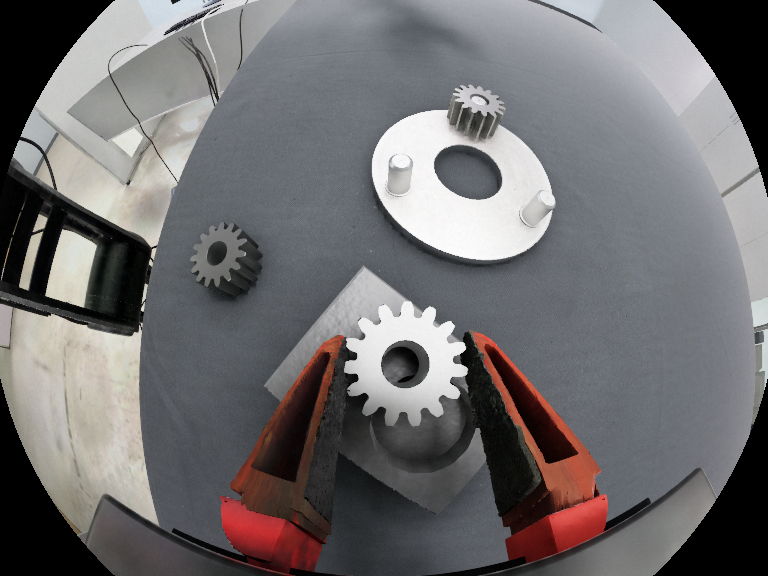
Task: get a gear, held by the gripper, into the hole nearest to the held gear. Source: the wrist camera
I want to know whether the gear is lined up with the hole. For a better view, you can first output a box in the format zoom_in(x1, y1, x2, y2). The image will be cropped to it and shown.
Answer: zoom_in(240, 200, 560, 520)
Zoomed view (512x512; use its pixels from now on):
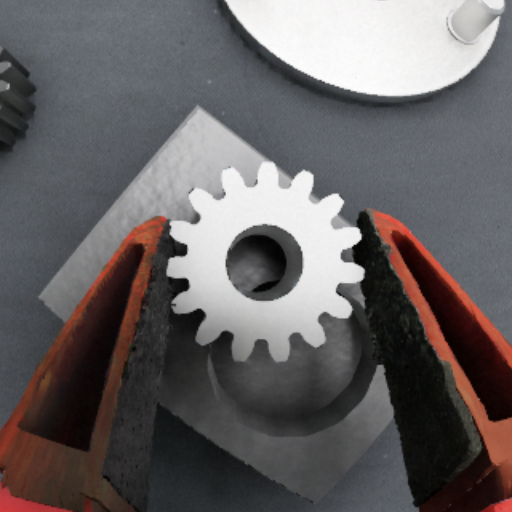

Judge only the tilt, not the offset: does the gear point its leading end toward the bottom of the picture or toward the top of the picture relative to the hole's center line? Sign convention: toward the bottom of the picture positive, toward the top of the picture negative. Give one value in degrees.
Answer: 1.9

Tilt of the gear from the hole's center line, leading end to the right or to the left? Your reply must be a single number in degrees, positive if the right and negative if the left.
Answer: 0.2

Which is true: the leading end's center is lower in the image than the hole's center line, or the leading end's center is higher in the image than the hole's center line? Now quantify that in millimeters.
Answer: Higher, 27.0 mm
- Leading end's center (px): (257, 263)
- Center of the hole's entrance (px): (295, 360)
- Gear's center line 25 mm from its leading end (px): (264, 262)
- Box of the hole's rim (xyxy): [208, 276, 377, 436]
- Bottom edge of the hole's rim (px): (293, 437)
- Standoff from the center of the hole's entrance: 1.8 mm
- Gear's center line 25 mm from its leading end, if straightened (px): (265, 266)
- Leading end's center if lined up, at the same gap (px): (296, 362)
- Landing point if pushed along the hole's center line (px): (256, 263)
